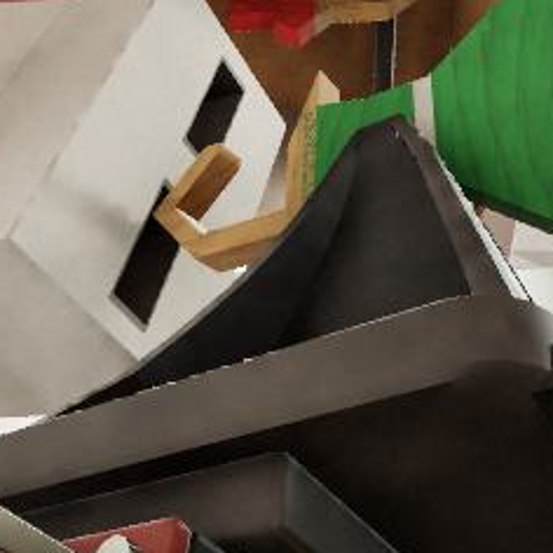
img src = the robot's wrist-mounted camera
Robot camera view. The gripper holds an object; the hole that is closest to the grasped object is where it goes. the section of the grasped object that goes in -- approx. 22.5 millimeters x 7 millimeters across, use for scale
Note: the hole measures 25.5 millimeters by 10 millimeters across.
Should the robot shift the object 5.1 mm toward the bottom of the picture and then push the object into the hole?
No. Tilt the object's rear end 6 degrees toward the bottom of the picture, pivoting on its leading end. Turn it 15 degrees clockwise, as seen from its rear end. Then make that move, and guide it straight in.
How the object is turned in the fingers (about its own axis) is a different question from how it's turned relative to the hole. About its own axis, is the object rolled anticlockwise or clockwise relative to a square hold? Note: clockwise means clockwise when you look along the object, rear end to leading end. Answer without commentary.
anticlockwise
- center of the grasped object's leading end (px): (164, 222)
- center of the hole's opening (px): (155, 252)
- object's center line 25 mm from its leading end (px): (276, 186)
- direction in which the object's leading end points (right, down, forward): [-0.84, 0.29, 0.47]
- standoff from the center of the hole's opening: 3.1 mm
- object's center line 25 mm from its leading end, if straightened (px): (281, 202)
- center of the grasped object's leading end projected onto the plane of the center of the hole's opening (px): (151, 224)
